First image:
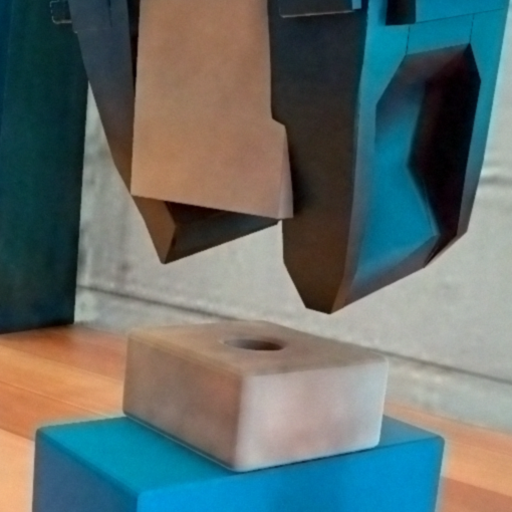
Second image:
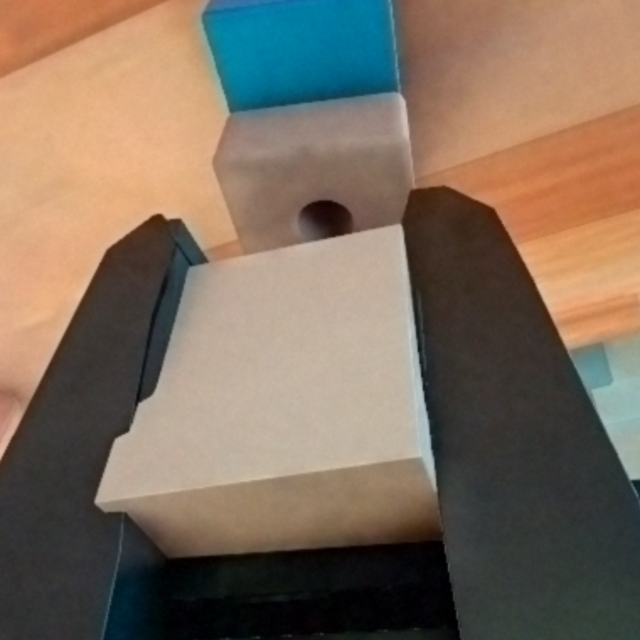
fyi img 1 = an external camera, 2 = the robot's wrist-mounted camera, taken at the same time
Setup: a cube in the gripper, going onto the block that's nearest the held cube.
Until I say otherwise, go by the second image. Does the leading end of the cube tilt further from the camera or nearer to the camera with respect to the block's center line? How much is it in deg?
1° nearer
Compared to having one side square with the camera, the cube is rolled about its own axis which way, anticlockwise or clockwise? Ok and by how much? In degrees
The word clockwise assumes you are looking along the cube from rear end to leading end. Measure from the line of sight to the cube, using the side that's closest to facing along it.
20° anticlockwise
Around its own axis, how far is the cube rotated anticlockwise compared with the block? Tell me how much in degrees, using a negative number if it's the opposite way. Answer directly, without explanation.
7
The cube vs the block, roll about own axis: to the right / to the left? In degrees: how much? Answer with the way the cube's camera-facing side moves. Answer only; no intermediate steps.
7° left
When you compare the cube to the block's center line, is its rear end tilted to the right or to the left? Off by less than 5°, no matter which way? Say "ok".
ok
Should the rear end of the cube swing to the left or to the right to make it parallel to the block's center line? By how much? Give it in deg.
1° left
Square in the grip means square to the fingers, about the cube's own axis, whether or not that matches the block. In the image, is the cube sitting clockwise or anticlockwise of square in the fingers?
anticlockwise
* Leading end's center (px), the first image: [267, 204]
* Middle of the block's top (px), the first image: [255, 341]
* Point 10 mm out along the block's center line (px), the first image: [261, 276]
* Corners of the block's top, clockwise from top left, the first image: [121, 326], [263, 317], [396, 357], [245, 373]
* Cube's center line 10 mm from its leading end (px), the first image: [273, 135]
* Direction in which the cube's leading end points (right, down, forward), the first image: [-0.06, 0.97, 0.23]
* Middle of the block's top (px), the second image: [324, 222]
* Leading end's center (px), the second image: [316, 322]
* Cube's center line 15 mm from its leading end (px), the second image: [310, 423]
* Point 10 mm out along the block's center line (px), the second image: [320, 265]
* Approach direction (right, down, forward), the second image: [0.01, -0.63, 0.78]
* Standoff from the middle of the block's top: 20.9 mm
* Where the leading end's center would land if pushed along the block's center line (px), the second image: [324, 223]
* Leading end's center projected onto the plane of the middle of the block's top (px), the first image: [254, 341]
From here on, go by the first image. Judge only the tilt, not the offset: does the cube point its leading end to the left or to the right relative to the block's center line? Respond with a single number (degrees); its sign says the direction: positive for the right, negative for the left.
1
